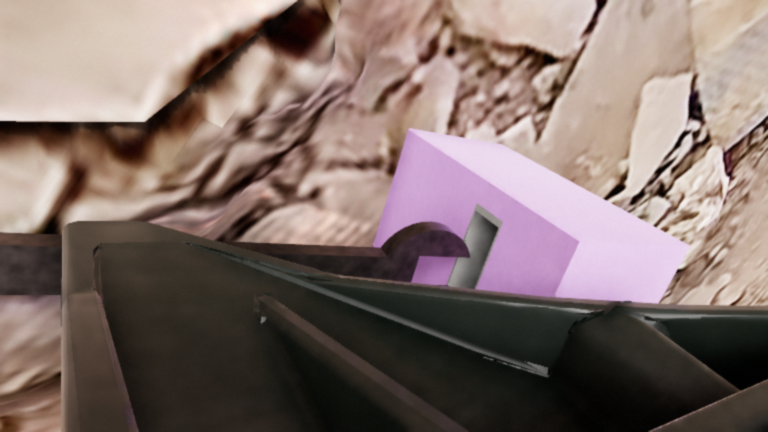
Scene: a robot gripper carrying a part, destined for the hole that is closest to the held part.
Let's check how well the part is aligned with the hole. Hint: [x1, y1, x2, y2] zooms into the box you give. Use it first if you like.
[300, 160, 560, 420]
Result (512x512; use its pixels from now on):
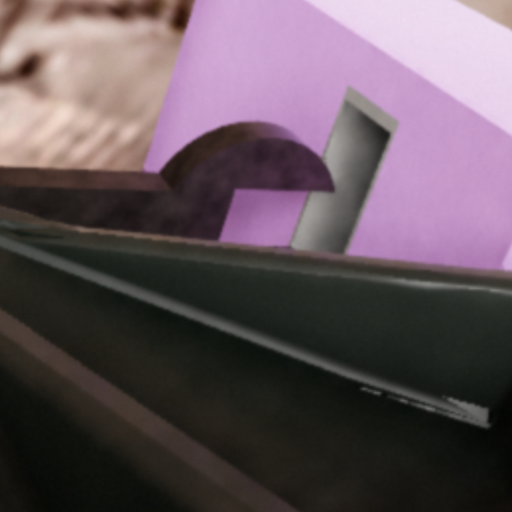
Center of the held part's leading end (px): (313, 220)
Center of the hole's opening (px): (328, 219)
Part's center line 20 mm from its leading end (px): (162, 217)
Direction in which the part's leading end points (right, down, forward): [0.89, 0.06, 0.45]
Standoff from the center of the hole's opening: 0.24 cm
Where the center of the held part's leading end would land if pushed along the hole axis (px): (328, 220)
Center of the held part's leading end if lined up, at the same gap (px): (312, 219)
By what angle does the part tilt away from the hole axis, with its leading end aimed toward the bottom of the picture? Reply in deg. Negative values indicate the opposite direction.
1
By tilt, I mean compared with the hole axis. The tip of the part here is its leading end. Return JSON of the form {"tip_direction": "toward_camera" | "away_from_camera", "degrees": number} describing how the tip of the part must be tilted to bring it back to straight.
{"tip_direction": "away_from_camera", "degrees": 4}
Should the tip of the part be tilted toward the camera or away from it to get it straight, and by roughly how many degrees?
Away from the camera, 4°
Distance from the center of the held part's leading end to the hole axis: 0.01 cm
